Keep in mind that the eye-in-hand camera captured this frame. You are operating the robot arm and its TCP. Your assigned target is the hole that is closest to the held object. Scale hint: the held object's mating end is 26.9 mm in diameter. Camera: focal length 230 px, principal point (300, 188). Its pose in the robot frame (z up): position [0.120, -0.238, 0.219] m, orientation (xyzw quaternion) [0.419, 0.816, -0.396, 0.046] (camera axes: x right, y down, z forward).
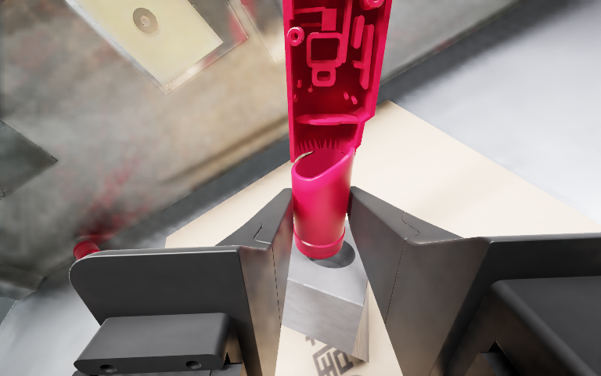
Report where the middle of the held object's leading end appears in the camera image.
(318, 239)

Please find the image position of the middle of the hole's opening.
(329, 250)

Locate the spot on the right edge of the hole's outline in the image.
(355, 254)

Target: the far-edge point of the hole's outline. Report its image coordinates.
(330, 235)

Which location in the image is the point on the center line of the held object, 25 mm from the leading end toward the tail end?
(319, 204)

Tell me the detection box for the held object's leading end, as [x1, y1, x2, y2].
[294, 222, 342, 259]

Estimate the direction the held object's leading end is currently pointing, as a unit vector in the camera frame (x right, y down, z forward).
[0.02, 0.81, 0.59]

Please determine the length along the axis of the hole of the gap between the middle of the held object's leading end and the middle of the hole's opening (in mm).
6

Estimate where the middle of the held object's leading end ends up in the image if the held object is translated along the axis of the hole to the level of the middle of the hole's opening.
(317, 248)

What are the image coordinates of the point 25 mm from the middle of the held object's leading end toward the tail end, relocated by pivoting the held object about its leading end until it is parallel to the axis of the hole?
(323, 197)

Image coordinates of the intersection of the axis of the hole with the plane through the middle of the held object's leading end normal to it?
(330, 240)

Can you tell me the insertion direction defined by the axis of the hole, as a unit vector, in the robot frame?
[0.62, 0.00, -0.79]

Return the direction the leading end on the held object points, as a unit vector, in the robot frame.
[0.42, -0.12, -0.90]

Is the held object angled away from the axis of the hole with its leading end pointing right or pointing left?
right

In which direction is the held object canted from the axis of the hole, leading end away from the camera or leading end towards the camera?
away

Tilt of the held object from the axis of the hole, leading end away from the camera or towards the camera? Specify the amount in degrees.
14° away

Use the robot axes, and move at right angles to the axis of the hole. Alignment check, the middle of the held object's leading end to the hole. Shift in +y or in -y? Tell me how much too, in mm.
5 mm +y

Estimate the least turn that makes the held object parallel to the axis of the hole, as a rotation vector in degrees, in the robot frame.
[5, -13, 4]
